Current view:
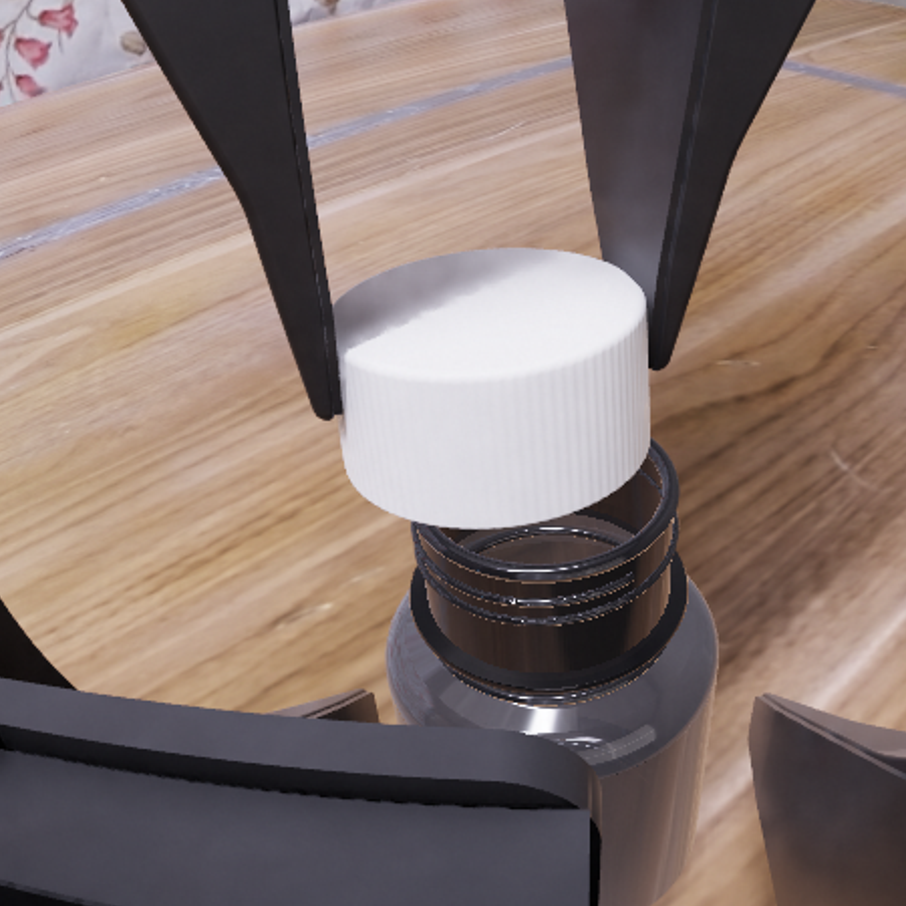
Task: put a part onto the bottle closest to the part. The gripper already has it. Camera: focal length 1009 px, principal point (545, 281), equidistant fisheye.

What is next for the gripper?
Tilt the part's tail end 6 degrees nearer to the camera, pivoting on its leading end. Move the part 5.4 mm to the right and 3.0 mm nearer to the camera. Then slide it straight on.
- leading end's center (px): (496, 441)
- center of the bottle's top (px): (543, 479)
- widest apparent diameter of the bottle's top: 272 px
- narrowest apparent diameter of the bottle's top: 168 px
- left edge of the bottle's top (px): (406, 487)
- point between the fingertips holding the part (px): (478, 367)
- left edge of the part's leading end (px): (345, 452)
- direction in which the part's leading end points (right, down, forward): [0.06, 0.93, 0.36]
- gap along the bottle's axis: 4.0 mm
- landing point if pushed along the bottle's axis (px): (498, 467)
